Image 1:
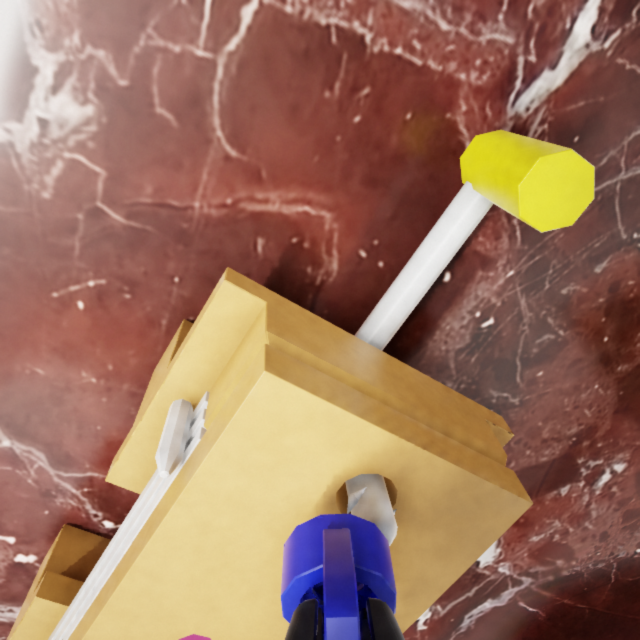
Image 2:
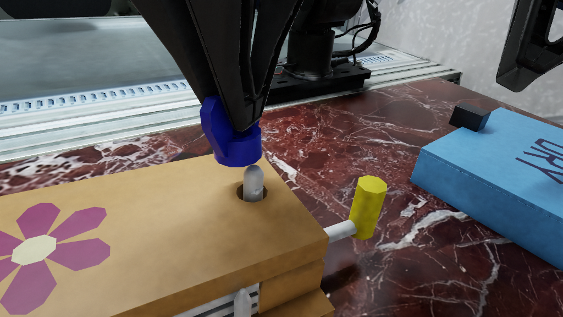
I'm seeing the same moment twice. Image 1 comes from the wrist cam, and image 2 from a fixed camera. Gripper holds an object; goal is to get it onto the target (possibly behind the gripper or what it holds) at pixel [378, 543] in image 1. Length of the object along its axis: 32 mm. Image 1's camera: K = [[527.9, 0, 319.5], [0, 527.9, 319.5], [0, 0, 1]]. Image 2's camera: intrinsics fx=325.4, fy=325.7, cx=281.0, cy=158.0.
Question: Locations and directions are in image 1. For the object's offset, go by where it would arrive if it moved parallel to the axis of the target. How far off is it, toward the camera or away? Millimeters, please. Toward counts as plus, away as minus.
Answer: +3 mm
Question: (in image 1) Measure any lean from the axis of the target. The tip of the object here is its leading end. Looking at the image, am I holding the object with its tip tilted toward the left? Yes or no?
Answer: No
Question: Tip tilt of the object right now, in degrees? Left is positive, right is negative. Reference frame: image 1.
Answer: -4°
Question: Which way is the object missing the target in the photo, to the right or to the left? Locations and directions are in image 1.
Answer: It's missing it to the left.
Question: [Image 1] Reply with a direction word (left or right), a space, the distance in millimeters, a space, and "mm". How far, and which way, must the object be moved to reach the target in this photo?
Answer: right 9 mm
